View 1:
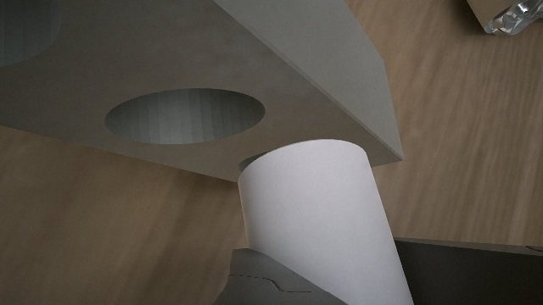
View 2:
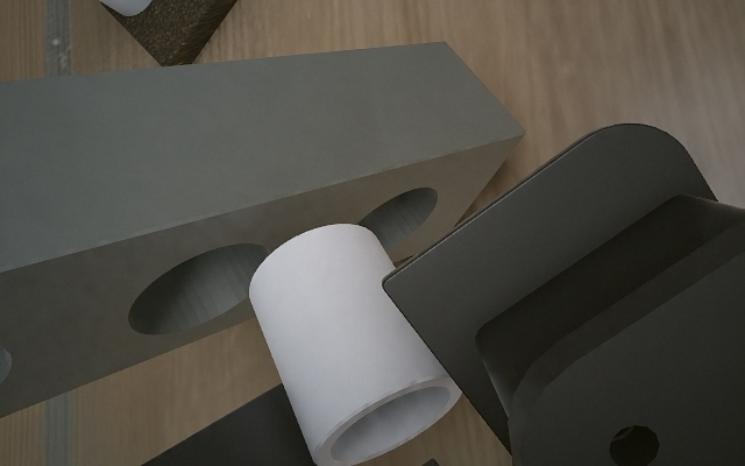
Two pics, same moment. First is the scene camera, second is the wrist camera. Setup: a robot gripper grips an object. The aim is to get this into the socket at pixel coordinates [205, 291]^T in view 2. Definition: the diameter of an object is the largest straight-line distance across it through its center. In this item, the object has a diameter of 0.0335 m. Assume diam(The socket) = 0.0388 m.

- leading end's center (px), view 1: [302, 172]
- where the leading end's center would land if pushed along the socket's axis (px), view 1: [294, 117]
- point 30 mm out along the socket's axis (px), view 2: [258, 391]
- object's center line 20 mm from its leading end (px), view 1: [320, 247]
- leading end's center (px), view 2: [316, 272]
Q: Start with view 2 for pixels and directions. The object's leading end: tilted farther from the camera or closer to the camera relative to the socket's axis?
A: farther
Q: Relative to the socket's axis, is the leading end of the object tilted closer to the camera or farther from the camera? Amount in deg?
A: 12 degrees farther
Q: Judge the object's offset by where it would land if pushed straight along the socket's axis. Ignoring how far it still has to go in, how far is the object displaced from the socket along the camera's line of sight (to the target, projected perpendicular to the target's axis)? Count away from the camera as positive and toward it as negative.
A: -11 mm
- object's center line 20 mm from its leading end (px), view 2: [350, 340]
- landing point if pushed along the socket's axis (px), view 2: [286, 224]
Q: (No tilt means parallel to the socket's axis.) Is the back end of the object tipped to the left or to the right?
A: left
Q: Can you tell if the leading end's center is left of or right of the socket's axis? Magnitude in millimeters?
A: 26 mm right
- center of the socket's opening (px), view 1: [187, 120]
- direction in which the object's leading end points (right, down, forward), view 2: [-0.43, -0.71, 0.56]
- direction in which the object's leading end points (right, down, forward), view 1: [-0.18, -0.86, 0.47]
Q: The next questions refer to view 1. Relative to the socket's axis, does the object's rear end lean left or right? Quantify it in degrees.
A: 3 degrees right
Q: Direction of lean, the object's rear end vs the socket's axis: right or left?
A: right
